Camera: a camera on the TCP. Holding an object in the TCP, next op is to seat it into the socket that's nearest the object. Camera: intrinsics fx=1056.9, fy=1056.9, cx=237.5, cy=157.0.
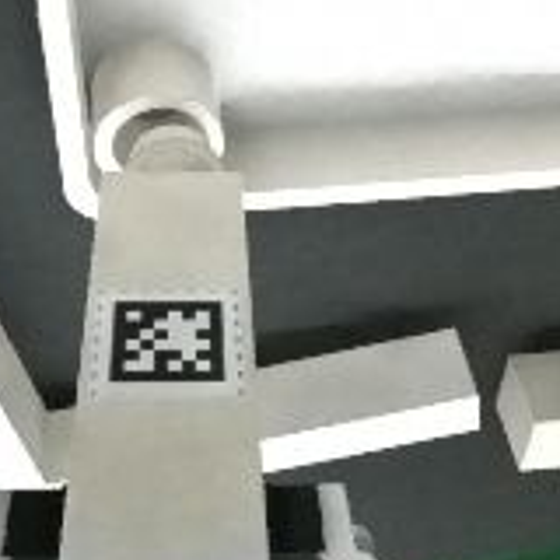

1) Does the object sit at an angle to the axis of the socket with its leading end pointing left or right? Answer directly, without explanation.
Right

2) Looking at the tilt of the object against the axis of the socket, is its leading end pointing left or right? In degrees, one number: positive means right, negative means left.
4

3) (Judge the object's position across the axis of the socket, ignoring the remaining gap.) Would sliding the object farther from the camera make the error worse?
No

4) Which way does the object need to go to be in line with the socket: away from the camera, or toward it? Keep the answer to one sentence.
It needs to go away from the camera.

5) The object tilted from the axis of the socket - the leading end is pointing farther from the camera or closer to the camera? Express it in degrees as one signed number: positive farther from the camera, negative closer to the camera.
5

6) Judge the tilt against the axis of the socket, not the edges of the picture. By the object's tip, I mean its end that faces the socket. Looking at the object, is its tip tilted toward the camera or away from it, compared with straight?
away
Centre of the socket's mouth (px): (160, 146)
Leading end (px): (172, 157)
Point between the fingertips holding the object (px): (166, 513)
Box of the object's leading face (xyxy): [131, 122, 214, 190]
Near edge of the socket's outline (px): (157, 108)
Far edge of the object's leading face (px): (175, 190)
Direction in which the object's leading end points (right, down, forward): [-0.04, -0.58, 0.81]
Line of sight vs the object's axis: 36 degrees
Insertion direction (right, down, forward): [-0.11, -0.65, 0.75]
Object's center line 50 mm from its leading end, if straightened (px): (188, 314)
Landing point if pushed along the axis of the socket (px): (170, 134)
